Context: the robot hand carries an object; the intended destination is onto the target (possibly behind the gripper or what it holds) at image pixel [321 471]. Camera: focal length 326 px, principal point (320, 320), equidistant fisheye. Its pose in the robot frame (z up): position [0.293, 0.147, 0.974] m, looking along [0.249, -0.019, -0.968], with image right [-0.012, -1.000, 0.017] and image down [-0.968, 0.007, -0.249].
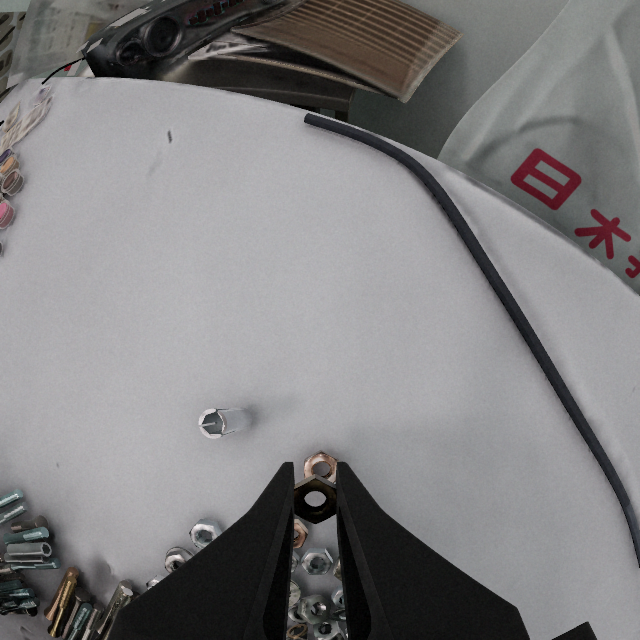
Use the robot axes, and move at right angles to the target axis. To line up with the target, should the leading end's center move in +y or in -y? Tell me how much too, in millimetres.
3.1 mm -y

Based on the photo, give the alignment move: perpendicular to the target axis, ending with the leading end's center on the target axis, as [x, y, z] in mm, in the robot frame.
[1.7, -3.1, 0.0]

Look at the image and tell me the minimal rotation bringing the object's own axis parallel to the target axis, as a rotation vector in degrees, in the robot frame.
[0, 1, 0]

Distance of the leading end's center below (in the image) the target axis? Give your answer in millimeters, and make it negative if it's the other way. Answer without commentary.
1.8

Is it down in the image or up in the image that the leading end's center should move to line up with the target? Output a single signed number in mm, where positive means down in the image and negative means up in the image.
-1.8

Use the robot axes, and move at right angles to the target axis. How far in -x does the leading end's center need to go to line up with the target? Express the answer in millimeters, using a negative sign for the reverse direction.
-1.7

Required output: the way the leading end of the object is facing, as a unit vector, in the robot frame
[0.03, 0.00, -1.00]
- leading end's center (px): (315, 495)
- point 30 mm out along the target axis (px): (323, 487)
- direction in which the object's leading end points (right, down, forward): [-0.02, 0.22, 0.97]

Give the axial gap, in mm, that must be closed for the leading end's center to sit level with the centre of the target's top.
Unclear from nearly end-on: roughly 30 to 46 mm. A side view would help.
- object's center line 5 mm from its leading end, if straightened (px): (315, 500)
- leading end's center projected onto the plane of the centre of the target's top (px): (315, 474)
